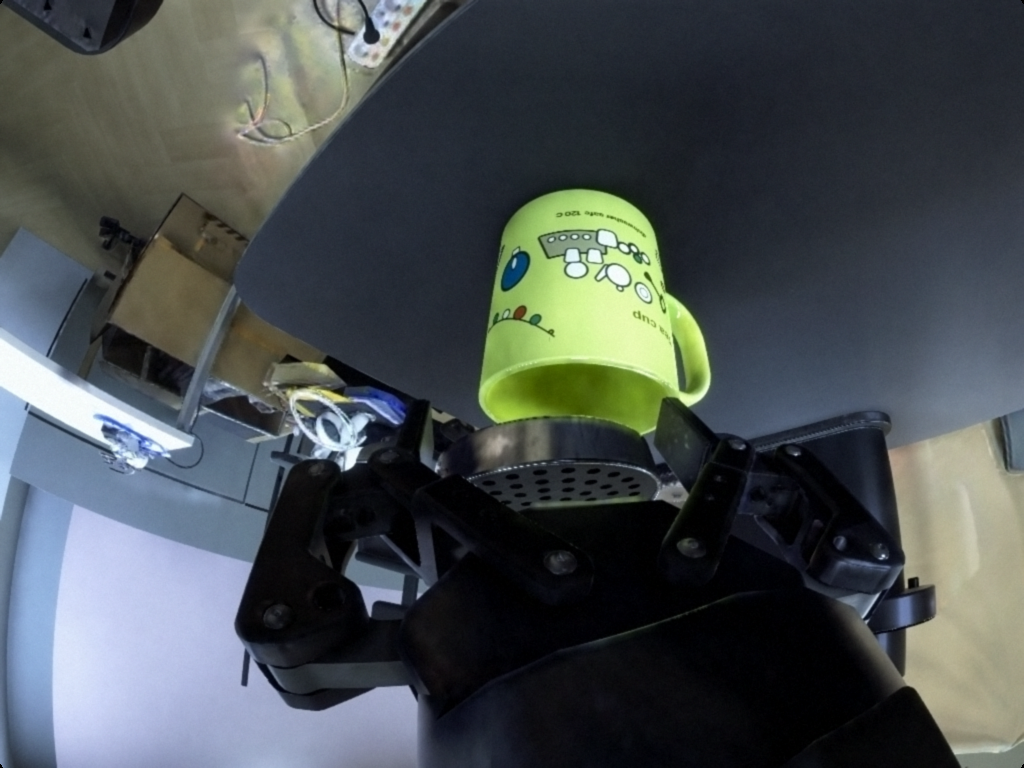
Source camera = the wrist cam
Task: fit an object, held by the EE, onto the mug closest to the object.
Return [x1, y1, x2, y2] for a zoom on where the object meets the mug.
[330, 200, 740, 610]
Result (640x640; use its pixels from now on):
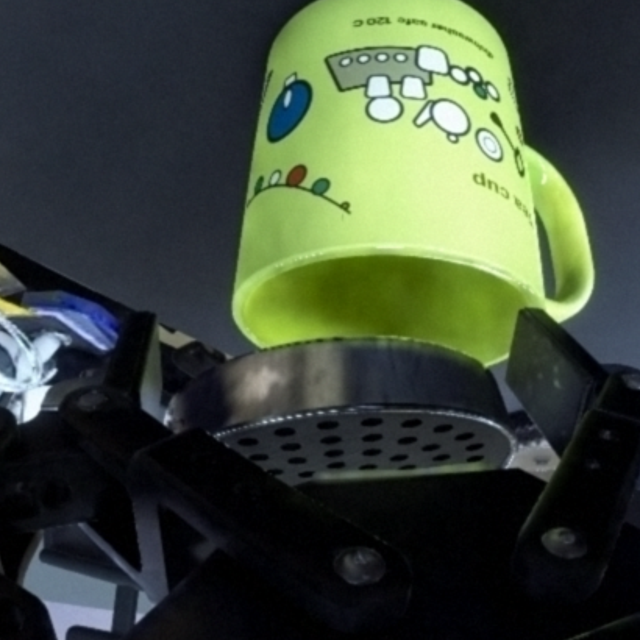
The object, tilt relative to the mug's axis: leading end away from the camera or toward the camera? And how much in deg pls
6.3° away
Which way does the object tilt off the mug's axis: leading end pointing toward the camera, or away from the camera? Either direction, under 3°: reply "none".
Away
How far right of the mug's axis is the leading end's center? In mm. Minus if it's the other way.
-14.2
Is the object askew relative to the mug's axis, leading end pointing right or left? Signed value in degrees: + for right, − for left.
-8.5
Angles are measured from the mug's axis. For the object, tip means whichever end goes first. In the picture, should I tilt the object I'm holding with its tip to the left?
No
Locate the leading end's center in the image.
(332, 416)
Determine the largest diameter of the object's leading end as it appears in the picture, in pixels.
331
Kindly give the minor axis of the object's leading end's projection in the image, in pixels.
135
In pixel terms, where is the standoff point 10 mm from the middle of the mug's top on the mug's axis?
(389, 362)
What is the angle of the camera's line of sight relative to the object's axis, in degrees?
67.0
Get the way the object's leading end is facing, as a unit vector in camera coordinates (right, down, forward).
[-0.06, -0.83, 0.56]
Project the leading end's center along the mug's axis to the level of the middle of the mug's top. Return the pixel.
(337, 325)
